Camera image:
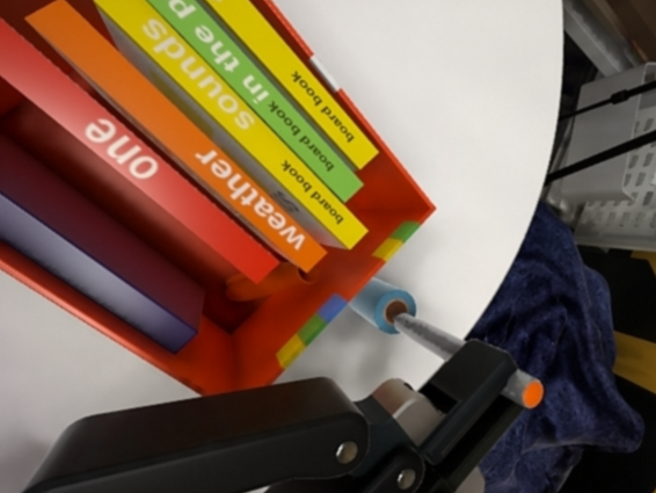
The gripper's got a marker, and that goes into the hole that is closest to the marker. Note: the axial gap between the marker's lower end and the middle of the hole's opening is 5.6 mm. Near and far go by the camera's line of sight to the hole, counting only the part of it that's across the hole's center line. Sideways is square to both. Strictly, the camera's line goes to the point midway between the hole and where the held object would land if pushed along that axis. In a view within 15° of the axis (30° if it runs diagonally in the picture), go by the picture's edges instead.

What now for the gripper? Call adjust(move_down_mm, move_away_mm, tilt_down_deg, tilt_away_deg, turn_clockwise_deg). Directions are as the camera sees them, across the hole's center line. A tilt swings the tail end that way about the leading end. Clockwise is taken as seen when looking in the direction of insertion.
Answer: adjust(-2.8, 2.4, 1, 0, 0)
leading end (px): [394, 317]
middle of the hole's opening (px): [396, 312]
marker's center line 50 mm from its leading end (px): [444, 345]
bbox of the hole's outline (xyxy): [385, 300, 406, 323]
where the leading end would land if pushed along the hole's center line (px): [390, 314]
